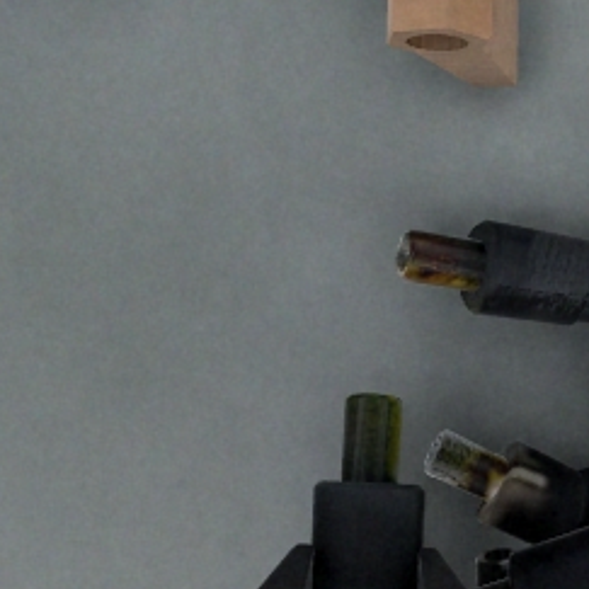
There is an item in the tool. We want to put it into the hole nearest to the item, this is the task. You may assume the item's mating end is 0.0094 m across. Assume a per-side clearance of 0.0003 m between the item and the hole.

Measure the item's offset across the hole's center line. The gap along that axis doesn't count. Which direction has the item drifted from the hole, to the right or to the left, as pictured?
It has drifted to the left.

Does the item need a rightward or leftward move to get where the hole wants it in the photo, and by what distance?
Rightward, 7.8 mm

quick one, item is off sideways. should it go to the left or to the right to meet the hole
to the right

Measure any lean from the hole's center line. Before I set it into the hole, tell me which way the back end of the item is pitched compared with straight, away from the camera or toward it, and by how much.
Toward the camera by 20°

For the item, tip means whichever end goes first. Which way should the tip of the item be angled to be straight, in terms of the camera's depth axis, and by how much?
Toward the camera, 20°
